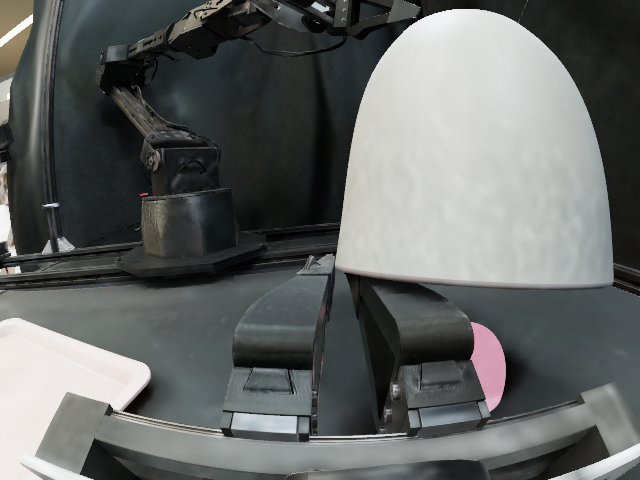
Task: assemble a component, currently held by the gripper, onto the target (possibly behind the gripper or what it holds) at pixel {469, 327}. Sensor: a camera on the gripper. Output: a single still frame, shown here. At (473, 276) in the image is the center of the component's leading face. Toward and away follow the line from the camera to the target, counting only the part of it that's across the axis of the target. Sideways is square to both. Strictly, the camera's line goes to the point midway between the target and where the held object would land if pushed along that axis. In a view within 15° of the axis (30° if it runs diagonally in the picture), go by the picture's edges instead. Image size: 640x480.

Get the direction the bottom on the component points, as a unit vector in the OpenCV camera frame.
[-0.06, 1.00, -0.03]

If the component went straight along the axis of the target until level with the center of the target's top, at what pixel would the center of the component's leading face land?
(469, 325)

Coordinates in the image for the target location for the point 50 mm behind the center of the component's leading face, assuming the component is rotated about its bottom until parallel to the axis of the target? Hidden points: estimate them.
(476, 160)

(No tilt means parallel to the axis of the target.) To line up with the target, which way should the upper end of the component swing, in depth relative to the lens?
Toward the lens

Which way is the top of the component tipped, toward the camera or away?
away

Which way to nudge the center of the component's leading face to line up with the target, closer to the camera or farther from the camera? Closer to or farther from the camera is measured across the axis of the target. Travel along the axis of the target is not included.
closer

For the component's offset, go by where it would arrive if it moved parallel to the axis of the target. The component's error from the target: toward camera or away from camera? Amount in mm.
Away from camera, 2.5 mm.
